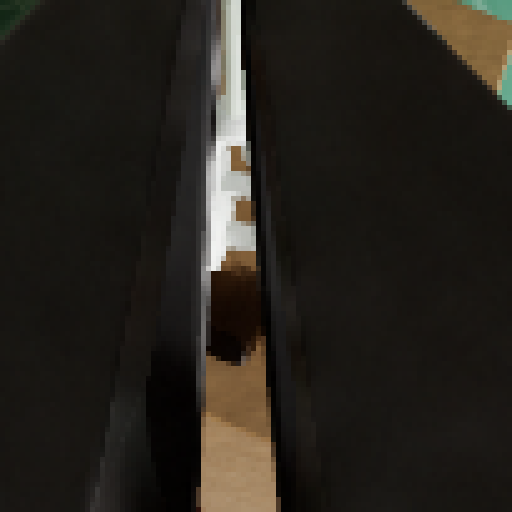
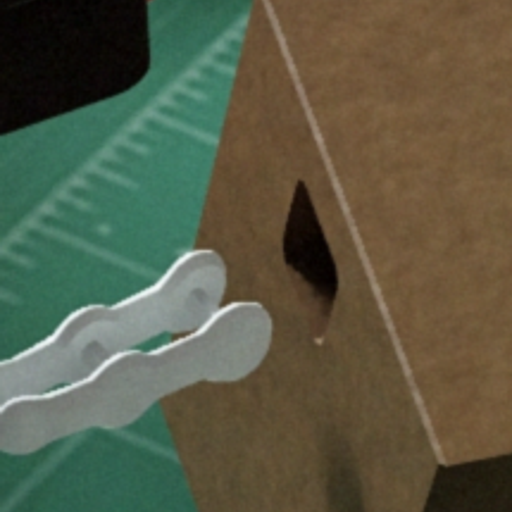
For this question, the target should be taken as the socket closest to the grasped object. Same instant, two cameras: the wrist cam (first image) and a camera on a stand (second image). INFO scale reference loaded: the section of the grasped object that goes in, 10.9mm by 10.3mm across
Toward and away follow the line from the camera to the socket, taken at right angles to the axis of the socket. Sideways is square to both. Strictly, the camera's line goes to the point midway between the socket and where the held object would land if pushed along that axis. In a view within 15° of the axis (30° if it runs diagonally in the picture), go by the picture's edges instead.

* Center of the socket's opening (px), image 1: (218, 305)
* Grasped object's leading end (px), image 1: (250, 252)
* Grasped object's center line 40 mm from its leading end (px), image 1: (226, 75)
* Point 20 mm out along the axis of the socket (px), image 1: (247, 246)
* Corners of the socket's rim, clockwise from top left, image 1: (192, 242), (286, 282), (245, 371), (148, 328)
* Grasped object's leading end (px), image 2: (247, 303)
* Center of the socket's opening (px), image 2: (309, 263)
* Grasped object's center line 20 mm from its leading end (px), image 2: (72, 376)
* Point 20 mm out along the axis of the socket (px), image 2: (112, 299)
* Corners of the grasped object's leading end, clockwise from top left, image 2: (222, 240), (279, 307), (273, 365), (216, 298)
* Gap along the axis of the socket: 0.0051 m
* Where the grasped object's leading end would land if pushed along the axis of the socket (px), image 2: (297, 293)
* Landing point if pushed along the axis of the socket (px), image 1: (243, 267)
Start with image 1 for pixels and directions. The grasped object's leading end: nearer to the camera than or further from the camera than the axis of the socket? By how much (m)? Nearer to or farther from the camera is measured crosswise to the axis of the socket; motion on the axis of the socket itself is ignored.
Further, 0.0064 m
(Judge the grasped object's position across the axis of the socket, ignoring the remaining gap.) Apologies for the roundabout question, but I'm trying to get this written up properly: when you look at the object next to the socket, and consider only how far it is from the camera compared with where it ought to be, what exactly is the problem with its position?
It's too far from the camera
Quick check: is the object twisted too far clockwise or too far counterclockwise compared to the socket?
counterclockwise
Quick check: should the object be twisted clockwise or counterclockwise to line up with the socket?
clockwise
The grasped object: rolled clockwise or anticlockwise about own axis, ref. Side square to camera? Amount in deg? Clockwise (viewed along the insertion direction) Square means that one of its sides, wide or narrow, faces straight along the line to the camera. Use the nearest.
Clockwise, 18 degrees
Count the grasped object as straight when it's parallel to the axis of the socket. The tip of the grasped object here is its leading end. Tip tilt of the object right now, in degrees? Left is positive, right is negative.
-14°
